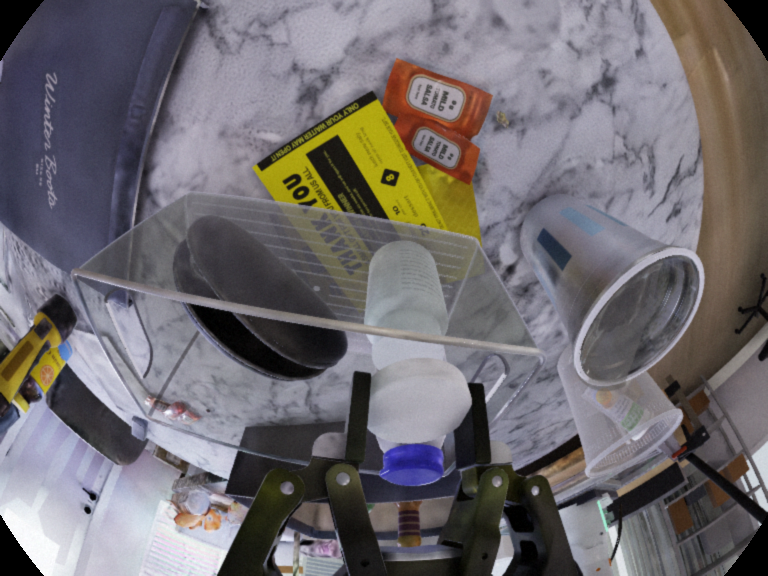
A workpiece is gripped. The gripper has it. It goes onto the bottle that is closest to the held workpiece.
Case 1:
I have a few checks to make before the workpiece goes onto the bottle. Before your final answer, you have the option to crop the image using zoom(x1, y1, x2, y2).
zoom(310, 270, 510, 470)
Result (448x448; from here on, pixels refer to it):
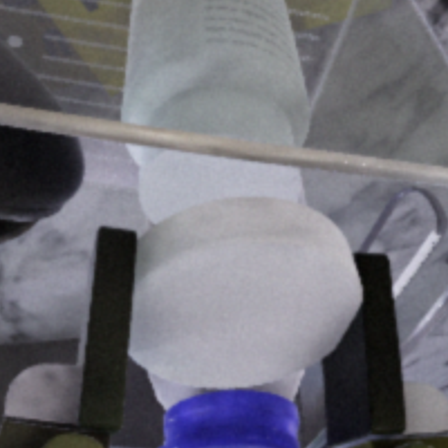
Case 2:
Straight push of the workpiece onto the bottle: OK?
No. Swing the workpiece's back end 3° left and 5° to the far side, pivoting on its leading end. Shift the workpiece 2.0 mm left and 13.6 mm to the far side. Then slide it straight on.
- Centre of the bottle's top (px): (219,194)
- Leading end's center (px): (235,282)
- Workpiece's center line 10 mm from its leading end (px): (241,321)
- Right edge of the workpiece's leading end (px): (350,265)
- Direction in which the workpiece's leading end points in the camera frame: [-0.04, -0.48, 0.88]
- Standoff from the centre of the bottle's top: 37.1 mm
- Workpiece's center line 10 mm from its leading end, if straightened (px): (238,323)
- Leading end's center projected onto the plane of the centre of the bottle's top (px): (225,154)
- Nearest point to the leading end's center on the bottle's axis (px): (228,319)
